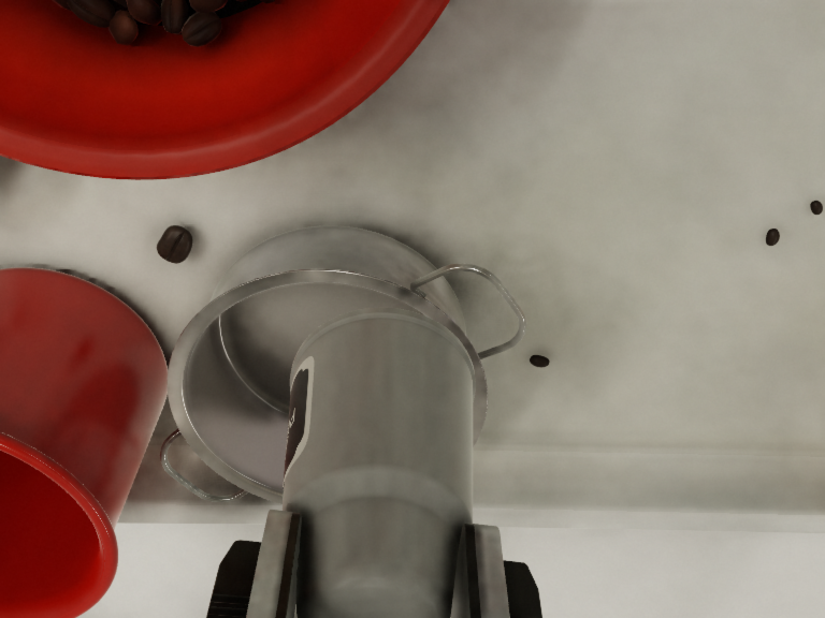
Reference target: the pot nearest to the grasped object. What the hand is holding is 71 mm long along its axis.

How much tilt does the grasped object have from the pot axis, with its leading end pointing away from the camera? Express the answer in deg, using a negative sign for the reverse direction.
+1
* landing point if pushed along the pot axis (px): (385, 320)
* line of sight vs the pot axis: 42 degrees
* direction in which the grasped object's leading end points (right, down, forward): [-0.01, -0.55, 0.83]
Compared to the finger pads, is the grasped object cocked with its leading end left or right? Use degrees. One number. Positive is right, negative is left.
0
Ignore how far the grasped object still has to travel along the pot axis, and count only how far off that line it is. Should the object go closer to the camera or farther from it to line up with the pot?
Farther
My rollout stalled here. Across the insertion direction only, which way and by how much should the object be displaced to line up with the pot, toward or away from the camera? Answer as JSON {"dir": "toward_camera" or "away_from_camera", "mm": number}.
{"dir": "away_from_camera", "mm": 34.2}
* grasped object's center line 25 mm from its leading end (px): (380, 450)
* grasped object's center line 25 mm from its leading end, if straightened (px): (380, 452)
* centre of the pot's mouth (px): (328, 405)
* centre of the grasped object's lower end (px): (383, 382)
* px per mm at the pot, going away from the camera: 2.4
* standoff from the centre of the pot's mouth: 27.5 mm
